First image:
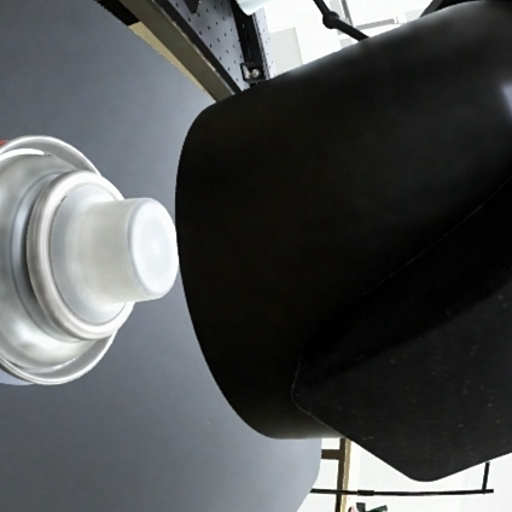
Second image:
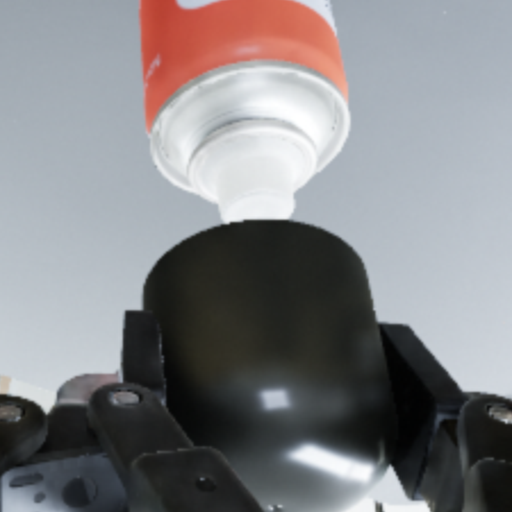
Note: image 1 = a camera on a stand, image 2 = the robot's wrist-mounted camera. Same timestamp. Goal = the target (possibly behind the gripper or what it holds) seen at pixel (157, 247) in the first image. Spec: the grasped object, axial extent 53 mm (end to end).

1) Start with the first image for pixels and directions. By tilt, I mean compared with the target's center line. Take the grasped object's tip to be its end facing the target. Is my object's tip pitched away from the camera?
Yes.
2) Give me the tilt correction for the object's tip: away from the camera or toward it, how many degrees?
Toward the camera, 10°
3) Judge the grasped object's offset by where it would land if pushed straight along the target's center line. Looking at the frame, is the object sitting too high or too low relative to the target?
Too low
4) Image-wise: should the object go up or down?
Up
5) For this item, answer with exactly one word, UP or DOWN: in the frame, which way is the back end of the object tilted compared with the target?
UP
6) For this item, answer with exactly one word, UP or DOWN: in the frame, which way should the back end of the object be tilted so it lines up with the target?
DOWN
